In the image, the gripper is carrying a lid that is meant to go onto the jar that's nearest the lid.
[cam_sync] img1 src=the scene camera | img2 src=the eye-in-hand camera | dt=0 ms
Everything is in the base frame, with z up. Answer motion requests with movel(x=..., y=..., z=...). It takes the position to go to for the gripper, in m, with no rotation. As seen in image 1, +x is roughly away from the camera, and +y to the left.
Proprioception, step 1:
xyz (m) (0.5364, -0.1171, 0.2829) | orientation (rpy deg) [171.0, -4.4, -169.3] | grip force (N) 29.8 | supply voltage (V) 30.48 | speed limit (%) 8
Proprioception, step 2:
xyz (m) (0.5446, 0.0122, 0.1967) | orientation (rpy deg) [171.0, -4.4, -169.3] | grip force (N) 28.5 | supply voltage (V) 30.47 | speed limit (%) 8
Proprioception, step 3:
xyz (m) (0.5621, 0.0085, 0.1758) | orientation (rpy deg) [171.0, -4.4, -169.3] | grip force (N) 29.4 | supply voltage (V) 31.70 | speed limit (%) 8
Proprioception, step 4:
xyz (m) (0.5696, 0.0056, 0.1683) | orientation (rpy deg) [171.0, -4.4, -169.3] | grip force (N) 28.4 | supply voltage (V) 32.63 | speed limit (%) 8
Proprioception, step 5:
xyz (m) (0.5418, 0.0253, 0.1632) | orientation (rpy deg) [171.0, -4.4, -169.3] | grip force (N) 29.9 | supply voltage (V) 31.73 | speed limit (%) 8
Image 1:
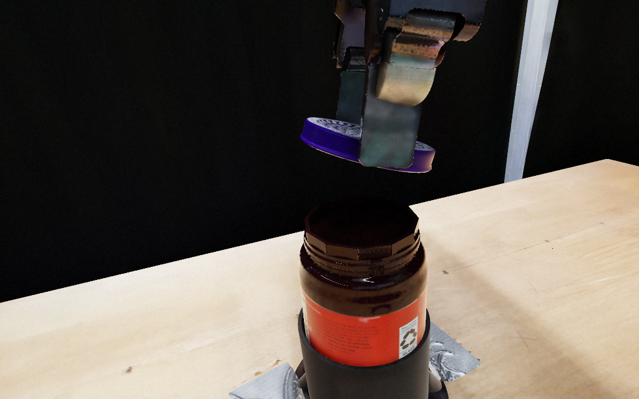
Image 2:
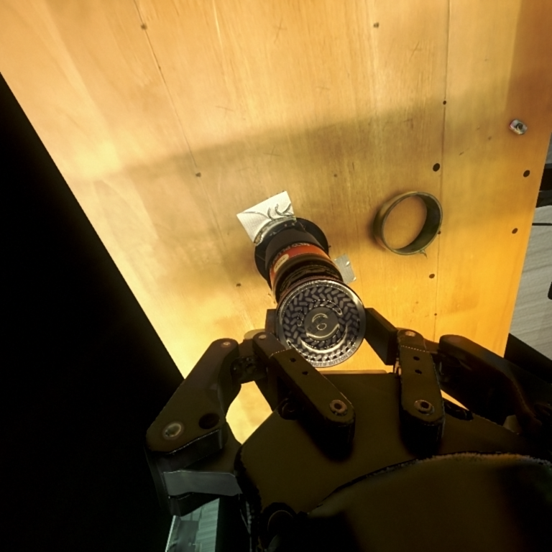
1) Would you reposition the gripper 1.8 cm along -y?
movel(x=0.5418, y=0.0073, z=0.1632)

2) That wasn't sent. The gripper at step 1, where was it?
(0.5364, -0.1171, 0.2829)
